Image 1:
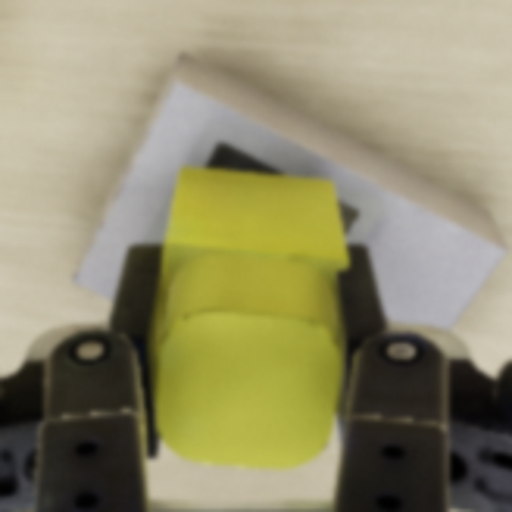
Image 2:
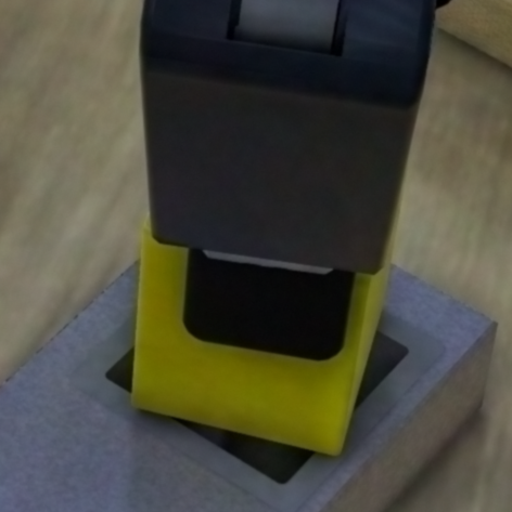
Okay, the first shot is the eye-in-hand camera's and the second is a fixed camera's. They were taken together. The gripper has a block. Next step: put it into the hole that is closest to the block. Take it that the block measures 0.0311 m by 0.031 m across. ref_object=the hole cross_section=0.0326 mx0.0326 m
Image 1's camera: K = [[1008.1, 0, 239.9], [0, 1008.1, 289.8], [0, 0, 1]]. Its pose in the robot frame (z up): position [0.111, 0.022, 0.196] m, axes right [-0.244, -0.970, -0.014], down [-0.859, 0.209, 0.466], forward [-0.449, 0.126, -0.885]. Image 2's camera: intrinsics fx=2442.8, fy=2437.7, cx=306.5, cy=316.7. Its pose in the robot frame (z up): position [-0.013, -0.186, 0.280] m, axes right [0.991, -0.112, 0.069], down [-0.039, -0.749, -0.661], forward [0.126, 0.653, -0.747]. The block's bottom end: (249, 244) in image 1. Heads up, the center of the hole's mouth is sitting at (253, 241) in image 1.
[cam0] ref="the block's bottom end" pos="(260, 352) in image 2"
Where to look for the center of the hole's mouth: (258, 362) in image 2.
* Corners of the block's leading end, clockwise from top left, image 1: (179, 165), (334, 180), (315, 317), (169, 304)
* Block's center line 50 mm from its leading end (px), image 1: (248, 368)
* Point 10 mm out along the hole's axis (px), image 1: (253, 262)
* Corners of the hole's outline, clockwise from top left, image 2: (102, 375), (235, 249), (411, 349), (283, 486)
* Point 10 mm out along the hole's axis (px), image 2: (262, 318)
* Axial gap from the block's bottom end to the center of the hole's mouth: 1 mm
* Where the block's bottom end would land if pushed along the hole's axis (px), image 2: (259, 359)
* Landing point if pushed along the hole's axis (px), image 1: (249, 241)

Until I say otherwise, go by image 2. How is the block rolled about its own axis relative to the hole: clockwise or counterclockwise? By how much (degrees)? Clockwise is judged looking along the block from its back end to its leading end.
Counterclockwise, 22°

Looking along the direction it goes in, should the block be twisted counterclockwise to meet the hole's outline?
No.

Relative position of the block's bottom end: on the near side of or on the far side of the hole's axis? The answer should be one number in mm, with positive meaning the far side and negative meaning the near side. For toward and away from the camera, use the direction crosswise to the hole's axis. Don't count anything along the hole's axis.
1

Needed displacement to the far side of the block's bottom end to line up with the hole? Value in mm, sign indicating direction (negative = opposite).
-1
